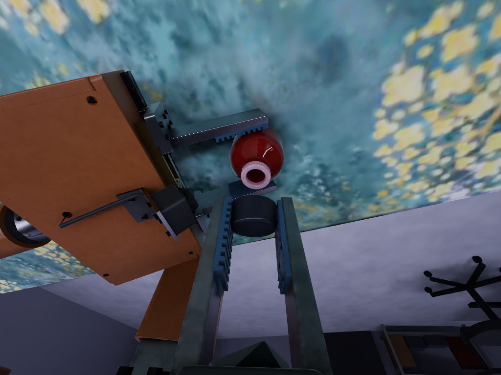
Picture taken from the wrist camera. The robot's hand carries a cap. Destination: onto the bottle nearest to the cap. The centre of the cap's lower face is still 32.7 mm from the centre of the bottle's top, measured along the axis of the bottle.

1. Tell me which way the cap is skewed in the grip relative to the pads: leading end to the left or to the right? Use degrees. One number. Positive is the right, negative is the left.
0

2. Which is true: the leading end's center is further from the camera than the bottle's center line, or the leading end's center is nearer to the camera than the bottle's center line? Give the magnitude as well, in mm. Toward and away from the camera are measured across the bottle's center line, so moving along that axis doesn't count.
3.1 mm nearer

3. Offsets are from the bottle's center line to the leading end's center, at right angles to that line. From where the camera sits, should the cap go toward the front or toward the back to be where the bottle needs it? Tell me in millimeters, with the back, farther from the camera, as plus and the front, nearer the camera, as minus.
+3.1 mm

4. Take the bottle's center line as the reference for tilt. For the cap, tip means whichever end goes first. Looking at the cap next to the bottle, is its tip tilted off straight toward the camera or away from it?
Its tip is tilted off toward the camera.

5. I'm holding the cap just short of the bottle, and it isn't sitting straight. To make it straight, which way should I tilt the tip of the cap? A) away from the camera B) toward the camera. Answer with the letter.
A
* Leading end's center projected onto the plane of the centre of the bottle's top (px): (255, 174)
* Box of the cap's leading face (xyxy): [231, 194, 276, 216]
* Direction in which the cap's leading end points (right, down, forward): [0.03, -0.82, 0.57]
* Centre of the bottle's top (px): (255, 178)
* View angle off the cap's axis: 61°
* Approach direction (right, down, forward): [0.06, -0.62, 0.78]
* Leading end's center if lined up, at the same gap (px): (253, 210)
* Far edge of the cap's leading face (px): (252, 216)
